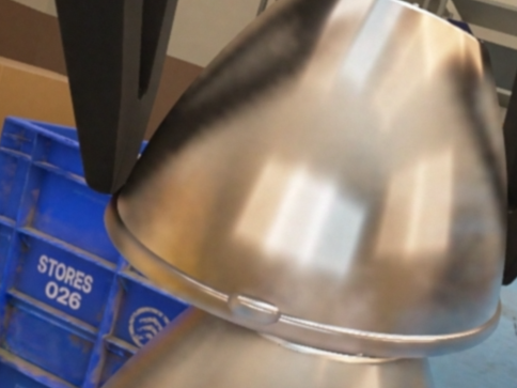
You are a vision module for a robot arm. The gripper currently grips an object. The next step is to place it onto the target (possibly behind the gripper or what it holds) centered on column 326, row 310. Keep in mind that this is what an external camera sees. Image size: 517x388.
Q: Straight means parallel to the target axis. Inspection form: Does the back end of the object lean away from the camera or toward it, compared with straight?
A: The back end leans 7° toward the camera.

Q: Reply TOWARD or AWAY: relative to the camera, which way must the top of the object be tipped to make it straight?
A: AWAY

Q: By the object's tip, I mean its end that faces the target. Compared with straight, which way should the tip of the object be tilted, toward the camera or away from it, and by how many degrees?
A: Toward the camera, 7°

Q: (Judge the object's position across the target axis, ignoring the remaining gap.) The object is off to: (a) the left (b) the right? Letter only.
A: a

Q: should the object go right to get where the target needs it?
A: yes

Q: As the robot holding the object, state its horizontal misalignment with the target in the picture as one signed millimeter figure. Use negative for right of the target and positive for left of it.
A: +3 mm

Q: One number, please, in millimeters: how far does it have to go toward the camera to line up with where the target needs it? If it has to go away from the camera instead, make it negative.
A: +20 mm

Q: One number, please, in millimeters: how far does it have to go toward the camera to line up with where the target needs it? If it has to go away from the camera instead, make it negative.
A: +20 mm
